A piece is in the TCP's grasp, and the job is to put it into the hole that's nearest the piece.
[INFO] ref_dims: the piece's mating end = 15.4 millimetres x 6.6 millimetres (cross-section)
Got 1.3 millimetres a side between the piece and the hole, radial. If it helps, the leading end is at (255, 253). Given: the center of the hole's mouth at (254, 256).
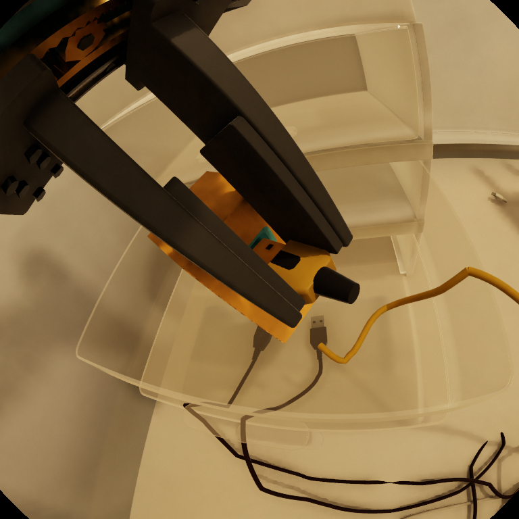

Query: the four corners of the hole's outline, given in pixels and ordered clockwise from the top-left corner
(263, 230), (273, 245), (244, 282), (232, 269)
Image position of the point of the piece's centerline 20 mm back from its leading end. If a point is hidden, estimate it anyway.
(297, 270)
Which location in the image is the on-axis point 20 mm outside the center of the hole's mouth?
(297, 279)
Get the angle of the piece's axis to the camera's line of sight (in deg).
40
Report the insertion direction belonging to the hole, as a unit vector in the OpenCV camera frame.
[-0.68, -0.36, 0.64]
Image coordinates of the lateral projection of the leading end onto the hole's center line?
(259, 259)
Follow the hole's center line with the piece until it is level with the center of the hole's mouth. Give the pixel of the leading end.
(250, 251)
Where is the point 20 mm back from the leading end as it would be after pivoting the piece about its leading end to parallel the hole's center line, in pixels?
(301, 276)
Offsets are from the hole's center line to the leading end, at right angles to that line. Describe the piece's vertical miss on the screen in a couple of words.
Too far up
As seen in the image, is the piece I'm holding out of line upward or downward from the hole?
upward
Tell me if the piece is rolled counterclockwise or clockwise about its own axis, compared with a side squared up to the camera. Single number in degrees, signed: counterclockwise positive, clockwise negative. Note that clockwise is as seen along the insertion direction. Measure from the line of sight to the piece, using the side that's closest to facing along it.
-26
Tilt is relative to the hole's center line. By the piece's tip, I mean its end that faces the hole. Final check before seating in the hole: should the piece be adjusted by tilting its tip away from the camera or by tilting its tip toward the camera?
It should be adjusted by tilting its tip 9° toward the camera.
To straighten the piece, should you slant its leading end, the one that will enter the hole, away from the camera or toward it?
toward
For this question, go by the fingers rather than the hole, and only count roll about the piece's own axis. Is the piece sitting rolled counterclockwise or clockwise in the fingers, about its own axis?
clockwise
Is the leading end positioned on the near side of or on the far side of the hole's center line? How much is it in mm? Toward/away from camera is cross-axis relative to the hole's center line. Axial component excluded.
3 mm to the near side
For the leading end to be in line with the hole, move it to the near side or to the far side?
far side
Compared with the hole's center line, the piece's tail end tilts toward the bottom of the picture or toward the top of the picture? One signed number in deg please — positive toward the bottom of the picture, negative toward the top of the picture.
-3
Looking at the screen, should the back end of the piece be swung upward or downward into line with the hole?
downward
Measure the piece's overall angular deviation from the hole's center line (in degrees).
10
